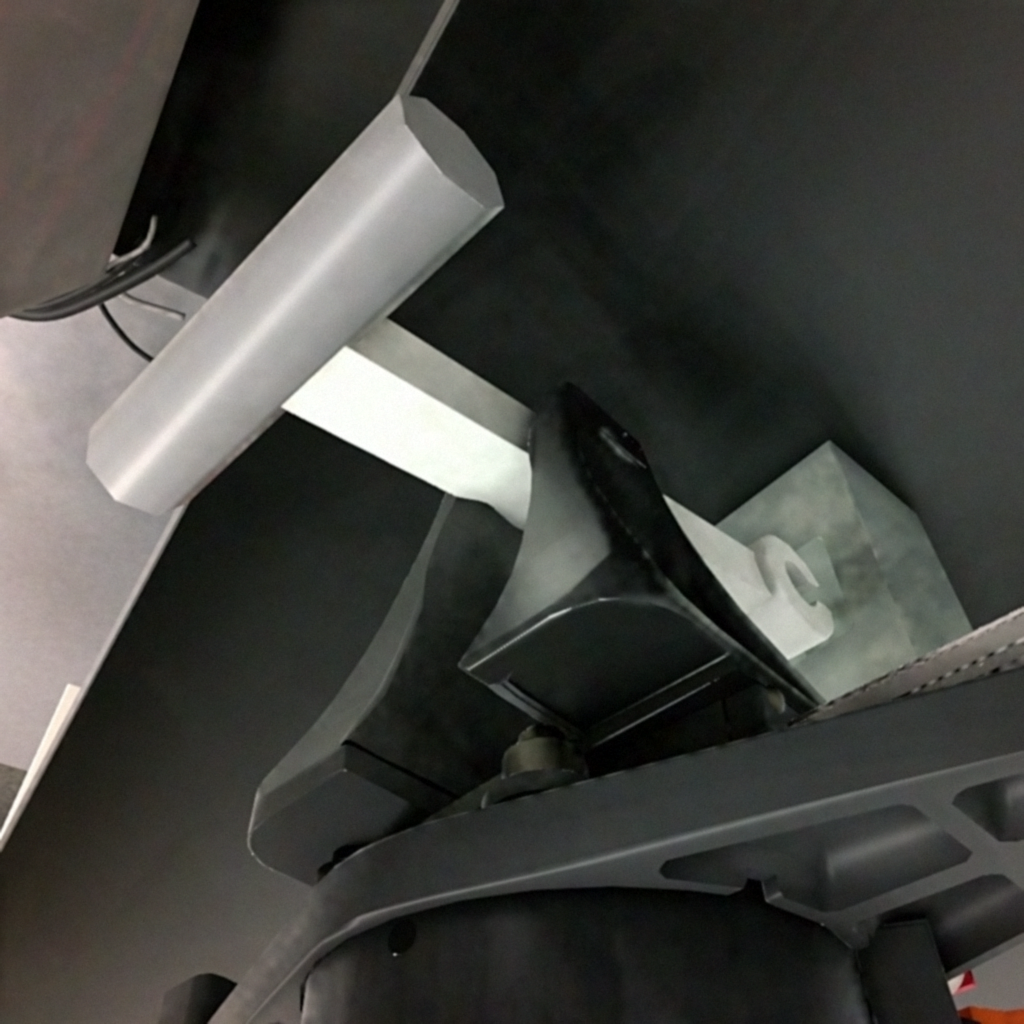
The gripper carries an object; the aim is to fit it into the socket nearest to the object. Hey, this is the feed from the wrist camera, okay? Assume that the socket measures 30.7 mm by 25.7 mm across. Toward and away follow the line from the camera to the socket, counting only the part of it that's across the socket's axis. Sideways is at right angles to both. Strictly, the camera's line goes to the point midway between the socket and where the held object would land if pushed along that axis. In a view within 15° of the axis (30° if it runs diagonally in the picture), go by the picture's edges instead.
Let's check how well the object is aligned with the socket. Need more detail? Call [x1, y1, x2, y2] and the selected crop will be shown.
[650, 500, 990, 840]
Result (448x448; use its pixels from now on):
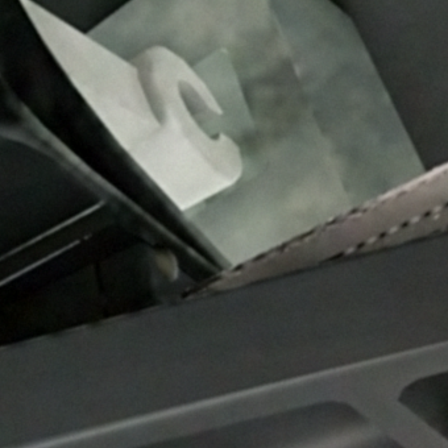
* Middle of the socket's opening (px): [187, 141]
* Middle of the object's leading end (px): [182, 159]
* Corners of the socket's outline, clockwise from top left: [117, 119], [224, 44], [269, 167], [148, 243]
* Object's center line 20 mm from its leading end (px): [122, 125]
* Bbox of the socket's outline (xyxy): [117, 44, 269, 243]
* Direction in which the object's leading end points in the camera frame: [0.67, 0.35, 0.65]
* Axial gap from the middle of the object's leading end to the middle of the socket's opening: 5 mm
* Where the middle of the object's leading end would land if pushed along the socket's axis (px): [202, 173]
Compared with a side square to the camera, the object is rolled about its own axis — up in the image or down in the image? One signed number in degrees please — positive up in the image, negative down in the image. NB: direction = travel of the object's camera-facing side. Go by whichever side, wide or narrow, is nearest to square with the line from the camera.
-34
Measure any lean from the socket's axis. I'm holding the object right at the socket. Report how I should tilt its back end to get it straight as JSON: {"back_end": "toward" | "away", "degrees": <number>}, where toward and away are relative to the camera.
{"back_end": "away", "degrees": 16}
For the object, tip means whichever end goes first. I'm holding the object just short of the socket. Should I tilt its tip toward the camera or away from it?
Toward the camera.
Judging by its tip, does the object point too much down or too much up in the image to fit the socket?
up
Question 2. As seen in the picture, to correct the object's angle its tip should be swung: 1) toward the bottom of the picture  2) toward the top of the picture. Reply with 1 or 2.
1
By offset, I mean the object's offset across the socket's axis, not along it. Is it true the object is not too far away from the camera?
Yes
